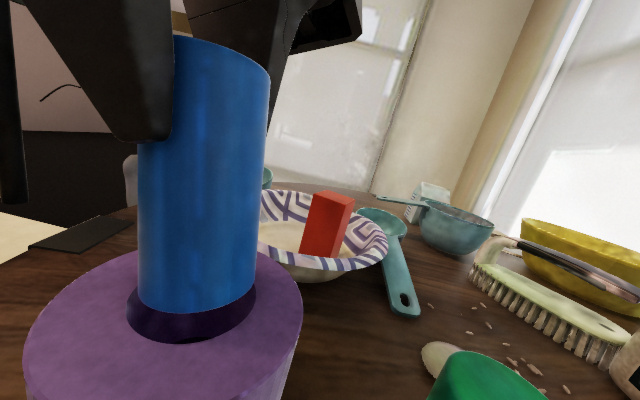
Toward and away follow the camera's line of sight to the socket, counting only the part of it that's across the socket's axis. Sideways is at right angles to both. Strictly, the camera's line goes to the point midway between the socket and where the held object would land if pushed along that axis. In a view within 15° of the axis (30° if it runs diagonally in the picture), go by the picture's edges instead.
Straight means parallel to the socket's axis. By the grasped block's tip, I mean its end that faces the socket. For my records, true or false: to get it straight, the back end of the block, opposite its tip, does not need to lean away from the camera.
True

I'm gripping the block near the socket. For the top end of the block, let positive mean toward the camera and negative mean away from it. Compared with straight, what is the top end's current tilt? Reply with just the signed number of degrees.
-10

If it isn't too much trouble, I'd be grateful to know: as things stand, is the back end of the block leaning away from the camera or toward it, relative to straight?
Away

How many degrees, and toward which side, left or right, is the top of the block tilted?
5 degrees, left

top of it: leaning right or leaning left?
left
